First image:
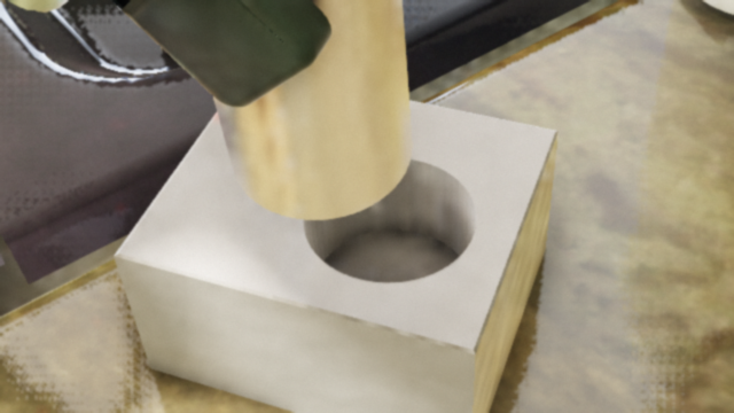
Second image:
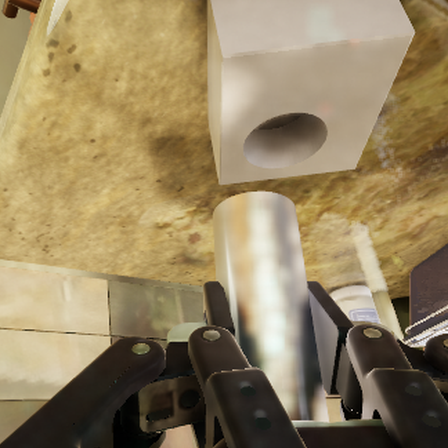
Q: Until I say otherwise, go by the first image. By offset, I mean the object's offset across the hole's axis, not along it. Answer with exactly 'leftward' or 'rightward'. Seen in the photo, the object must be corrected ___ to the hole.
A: rightward
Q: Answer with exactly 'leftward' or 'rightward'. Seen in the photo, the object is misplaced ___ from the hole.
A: leftward
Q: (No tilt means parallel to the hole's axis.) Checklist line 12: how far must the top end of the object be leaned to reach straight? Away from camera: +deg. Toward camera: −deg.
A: 5°
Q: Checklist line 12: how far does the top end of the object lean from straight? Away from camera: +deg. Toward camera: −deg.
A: -5°
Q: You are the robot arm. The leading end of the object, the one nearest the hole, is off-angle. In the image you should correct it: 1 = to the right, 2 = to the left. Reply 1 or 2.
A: 2
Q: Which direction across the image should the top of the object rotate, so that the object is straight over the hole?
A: Right
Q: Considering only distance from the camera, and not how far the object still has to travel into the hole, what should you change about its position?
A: Move it farther from the camera
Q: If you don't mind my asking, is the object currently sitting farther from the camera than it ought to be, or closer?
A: closer
